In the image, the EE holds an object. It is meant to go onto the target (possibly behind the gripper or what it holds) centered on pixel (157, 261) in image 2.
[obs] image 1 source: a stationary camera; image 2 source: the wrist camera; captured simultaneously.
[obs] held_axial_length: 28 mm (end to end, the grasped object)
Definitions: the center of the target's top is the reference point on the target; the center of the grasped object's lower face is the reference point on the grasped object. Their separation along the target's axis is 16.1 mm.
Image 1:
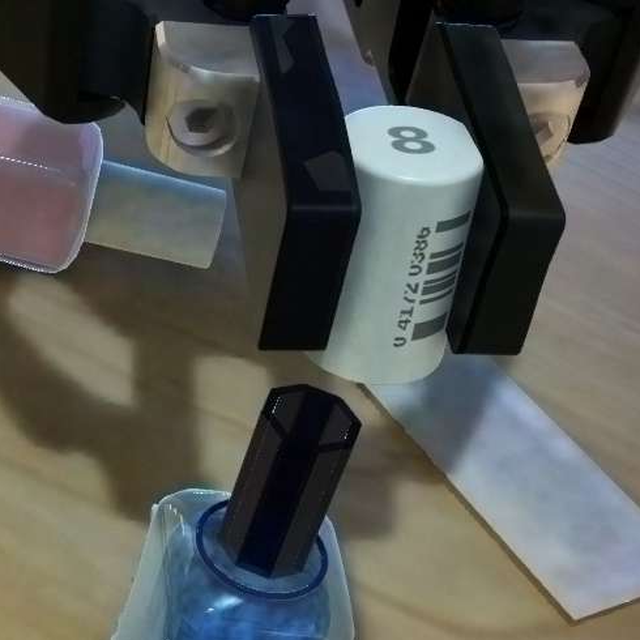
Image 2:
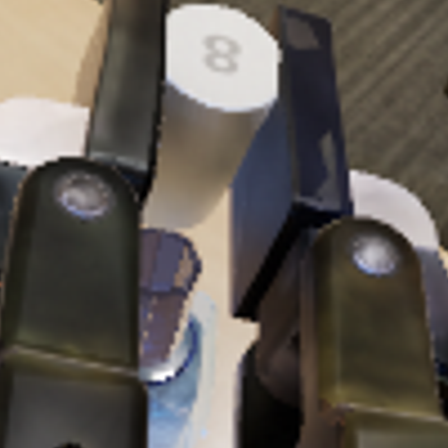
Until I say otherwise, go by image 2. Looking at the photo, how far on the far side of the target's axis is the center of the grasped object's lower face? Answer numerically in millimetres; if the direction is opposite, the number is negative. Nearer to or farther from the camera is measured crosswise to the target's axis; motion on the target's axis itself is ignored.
+4
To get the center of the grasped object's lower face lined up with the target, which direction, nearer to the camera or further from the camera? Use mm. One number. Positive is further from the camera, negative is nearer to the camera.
-4
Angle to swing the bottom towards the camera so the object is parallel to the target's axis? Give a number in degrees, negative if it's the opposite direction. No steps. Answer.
+1
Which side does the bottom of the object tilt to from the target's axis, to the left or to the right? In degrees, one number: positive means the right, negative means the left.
-9
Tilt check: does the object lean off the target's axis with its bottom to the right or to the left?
Left
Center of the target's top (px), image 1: (312, 417)
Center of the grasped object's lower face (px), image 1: (369, 341)
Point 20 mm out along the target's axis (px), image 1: (359, 295)
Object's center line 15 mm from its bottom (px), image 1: (390, 236)
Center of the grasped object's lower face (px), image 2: (161, 177)
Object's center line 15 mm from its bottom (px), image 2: (192, 114)
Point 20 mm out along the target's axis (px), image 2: (175, 183)
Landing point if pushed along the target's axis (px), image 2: (148, 239)
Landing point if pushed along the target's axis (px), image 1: (330, 438)
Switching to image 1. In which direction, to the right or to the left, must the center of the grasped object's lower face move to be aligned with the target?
Left
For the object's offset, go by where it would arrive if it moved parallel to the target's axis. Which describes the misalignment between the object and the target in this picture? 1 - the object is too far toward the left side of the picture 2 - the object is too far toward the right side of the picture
2
